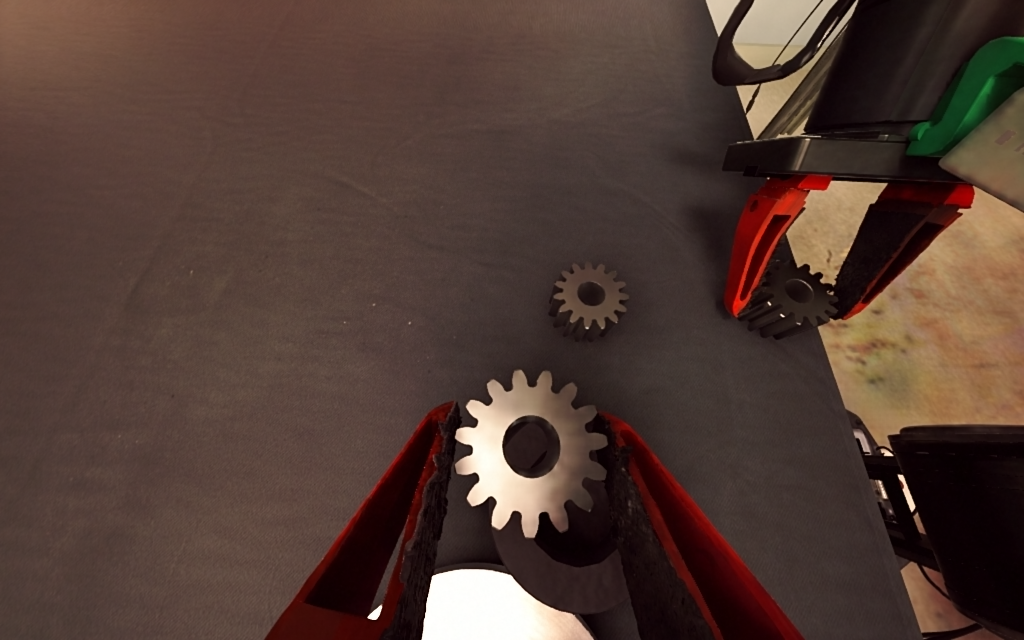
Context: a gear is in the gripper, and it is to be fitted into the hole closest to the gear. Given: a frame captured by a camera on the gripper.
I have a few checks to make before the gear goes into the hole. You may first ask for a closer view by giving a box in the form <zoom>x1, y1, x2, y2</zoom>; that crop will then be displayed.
<zoom>340, 290, 690, 640</zoom>
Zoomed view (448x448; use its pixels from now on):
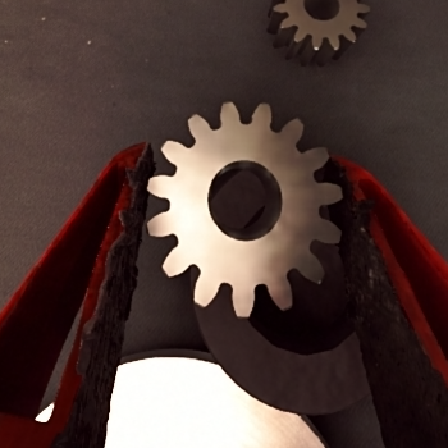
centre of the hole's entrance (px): (301, 270)
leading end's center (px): (238, 197)
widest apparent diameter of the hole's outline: 159 px
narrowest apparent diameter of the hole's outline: 135 px
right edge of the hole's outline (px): (370, 270)
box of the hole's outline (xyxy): [233, 196, 370, 354]
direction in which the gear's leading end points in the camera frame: [-0.01, 0.37, 0.93]
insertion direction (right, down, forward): [-0.01, 0.37, 0.93]
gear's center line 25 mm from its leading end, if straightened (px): (244, 199)
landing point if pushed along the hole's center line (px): (233, 196)
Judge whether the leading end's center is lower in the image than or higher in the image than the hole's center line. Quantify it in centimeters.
higher, 2.16 cm
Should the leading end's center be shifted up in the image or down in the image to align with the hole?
down
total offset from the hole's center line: 3.02 cm
